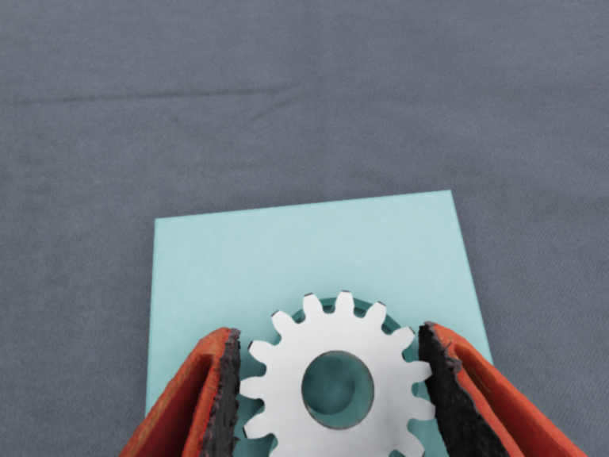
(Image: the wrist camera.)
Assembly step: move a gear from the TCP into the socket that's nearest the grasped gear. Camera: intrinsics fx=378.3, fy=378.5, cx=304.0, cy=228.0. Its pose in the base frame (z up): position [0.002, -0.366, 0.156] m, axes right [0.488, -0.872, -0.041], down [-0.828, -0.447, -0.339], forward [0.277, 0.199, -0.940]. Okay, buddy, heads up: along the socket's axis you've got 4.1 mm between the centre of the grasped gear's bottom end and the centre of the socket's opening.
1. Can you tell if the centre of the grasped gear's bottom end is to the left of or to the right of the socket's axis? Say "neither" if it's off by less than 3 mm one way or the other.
left
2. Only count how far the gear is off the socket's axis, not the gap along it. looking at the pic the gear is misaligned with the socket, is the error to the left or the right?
to the left
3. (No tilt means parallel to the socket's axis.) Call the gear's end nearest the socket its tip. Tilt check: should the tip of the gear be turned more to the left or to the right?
right
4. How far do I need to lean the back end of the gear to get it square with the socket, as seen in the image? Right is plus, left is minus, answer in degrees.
-4°
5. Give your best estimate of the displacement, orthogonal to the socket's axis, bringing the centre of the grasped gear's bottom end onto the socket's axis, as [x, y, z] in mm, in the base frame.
[5.1, -2.2, 0.0]
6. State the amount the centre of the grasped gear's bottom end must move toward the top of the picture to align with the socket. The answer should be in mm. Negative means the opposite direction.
3.4
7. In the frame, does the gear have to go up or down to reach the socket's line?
It has to go up in the frame.
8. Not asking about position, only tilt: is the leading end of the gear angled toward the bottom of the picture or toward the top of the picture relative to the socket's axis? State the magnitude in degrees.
down, 1 degree
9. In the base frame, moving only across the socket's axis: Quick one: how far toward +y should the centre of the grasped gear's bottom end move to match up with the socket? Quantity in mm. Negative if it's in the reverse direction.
-2.2
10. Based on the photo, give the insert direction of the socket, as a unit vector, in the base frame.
[0.00, 0.00, -1.00]
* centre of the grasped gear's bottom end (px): [327, 384]
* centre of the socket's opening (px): [342, 371]
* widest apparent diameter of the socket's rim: 160 px
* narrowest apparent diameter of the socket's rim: 148 px
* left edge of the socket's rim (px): [268, 371]
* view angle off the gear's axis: 5 degrees
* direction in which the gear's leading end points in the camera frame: [-0.03, 0.35, 0.94]
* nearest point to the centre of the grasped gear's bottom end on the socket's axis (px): [343, 371]
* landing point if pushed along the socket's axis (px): [327, 384]
